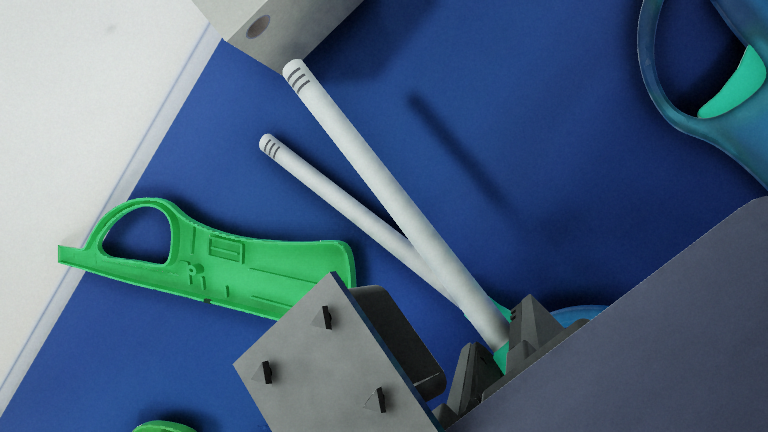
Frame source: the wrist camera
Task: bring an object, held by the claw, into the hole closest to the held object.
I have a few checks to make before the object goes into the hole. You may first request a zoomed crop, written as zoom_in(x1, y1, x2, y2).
zoom_in(190, 0, 380, 190)
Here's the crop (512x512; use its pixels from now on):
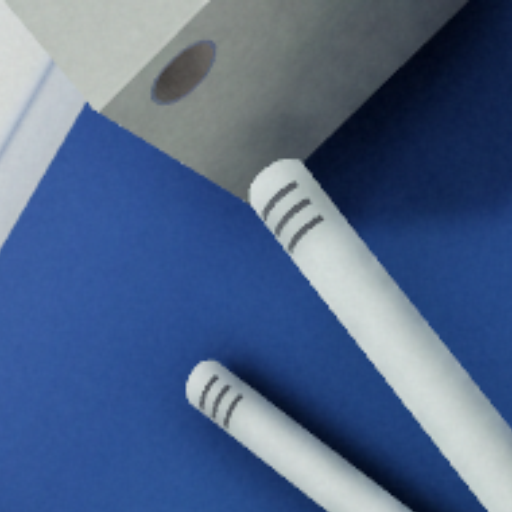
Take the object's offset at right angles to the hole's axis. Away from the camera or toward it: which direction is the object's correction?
Away from the camera.
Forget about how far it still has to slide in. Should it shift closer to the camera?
No
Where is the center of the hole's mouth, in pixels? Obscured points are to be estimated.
(184, 73)
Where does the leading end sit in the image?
(270, 177)
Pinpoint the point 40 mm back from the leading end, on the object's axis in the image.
(477, 426)
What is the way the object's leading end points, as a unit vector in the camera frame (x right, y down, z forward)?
[-0.62, -0.76, 0.21]
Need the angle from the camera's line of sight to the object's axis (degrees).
63°
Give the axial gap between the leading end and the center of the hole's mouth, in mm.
19.5 mm
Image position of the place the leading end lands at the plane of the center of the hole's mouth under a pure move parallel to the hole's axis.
(173, 62)
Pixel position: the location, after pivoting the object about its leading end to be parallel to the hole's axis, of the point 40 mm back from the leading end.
(481, 426)
